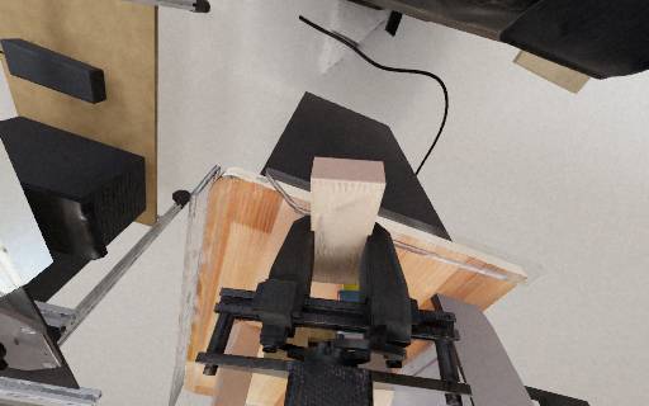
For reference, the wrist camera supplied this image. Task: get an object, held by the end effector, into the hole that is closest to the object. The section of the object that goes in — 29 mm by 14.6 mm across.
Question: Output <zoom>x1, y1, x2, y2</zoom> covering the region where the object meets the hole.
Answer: <zoom>160, 76, 490, 406</zoom>
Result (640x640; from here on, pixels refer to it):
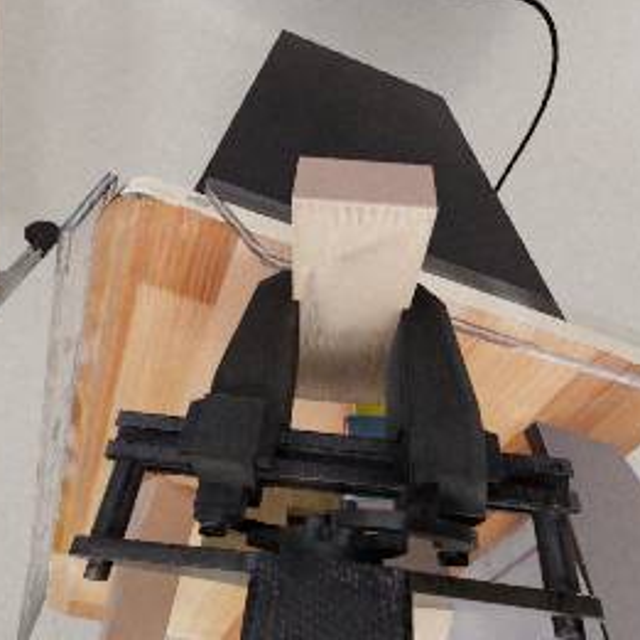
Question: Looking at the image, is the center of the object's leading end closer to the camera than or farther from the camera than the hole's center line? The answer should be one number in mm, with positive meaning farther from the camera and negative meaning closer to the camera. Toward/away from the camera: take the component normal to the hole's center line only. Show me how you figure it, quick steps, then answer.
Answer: Leading end at [338, 383], hole at [320, 528]
Gap along the axis ≈ 90.8 mm
Pushed straight in, it lands at [330, 478]
Its miss has a component of 50.9 px farther from the camera
Scale that way ≈ 2.34 px/mm
Offset = 50.9 / 2.34 = 21.8 mm
So: 21.8
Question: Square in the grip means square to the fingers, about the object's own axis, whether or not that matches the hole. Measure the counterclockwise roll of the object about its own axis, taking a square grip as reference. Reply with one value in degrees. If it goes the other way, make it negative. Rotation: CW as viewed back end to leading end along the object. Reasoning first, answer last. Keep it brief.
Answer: Across its leading end, its midline runs from [297, 380] to [380, 387]
Square in the fingers, that would run from [297, 379] to [380, 388]
So it's rolled about 1° counterclockwise
So: 1
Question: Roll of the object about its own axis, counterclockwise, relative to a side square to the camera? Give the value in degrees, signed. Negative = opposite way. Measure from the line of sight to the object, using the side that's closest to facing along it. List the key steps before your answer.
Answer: Across its leading end, its midline runs from [297, 380] to [380, 387]
Square to the camera, that would run from [297, 378] to [380, 389]
So it's rolled about 3° counterclockwise
So: 3
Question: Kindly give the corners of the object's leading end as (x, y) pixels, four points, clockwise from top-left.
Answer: [299, 361], [380, 368], [381, 407], [294, 400]
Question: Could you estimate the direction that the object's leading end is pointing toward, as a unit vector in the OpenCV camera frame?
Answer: [-0.02, 0.68, 0.73]
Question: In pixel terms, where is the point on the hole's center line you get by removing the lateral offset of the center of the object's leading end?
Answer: [324, 446]
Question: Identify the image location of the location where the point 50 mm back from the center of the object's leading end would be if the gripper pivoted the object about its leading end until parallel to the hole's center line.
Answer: [346, 291]
